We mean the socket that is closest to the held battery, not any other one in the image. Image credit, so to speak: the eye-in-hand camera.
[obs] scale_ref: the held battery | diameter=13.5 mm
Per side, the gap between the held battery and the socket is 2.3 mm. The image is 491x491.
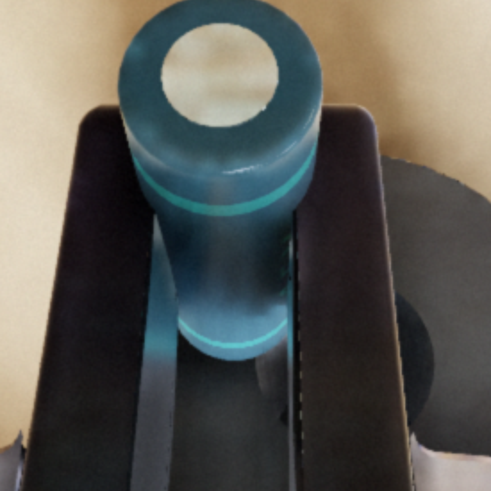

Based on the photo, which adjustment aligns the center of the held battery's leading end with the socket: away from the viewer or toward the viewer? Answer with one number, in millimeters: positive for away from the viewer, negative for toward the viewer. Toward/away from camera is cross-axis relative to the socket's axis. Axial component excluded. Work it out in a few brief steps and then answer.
Leading end at (235, 298), socket at (344, 357)
Gap along the axis ≈ 1.5 mm
Pushed straight in, it lands at (236, 304)
Its miss has a component of 63.9 px away from the viewer
Scale that way ≈ 9.28 px/mm
Offset = 63.9 / 9.28 = 6.9 mm
Final answer: -6.9

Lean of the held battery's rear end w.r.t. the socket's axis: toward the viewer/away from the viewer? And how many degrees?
toward, 8°
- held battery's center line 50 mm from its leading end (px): (219, 76)
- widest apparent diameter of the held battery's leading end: 127 px
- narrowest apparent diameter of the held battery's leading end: 125 px
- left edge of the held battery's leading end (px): (172, 303)
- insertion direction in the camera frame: [0.07, 0.65, 0.75]
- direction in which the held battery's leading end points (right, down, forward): [0.01, 0.54, 0.84]
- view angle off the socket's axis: 21°
